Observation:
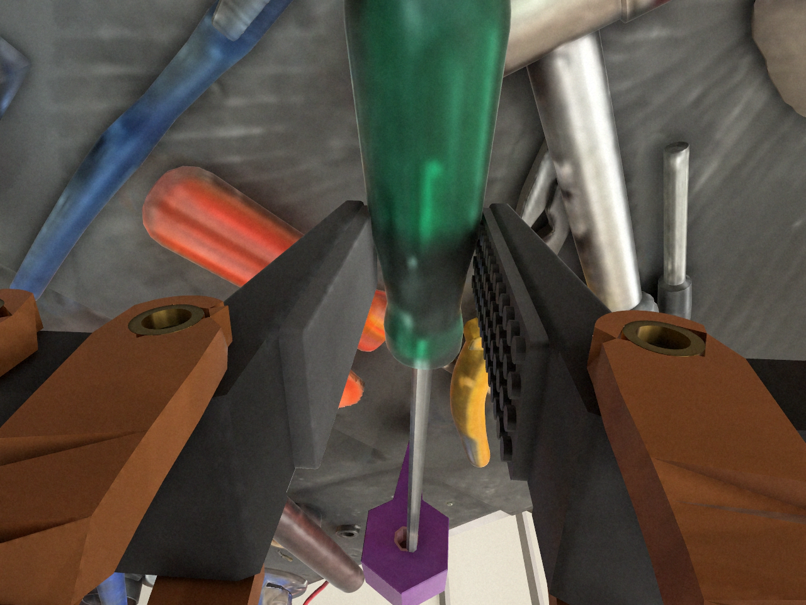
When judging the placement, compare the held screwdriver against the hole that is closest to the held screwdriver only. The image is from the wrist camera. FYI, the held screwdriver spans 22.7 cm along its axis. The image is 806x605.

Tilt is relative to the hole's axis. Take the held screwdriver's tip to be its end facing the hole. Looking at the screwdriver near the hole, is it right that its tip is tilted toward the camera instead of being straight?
Yes
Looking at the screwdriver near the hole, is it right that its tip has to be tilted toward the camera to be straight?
No
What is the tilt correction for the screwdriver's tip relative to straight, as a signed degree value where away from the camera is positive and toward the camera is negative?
+3°
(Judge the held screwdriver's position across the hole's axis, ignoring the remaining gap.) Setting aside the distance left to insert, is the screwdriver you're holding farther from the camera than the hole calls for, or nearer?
Nearer
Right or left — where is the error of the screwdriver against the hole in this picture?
Right
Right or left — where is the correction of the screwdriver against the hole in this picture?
Left
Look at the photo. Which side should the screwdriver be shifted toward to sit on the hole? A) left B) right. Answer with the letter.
A
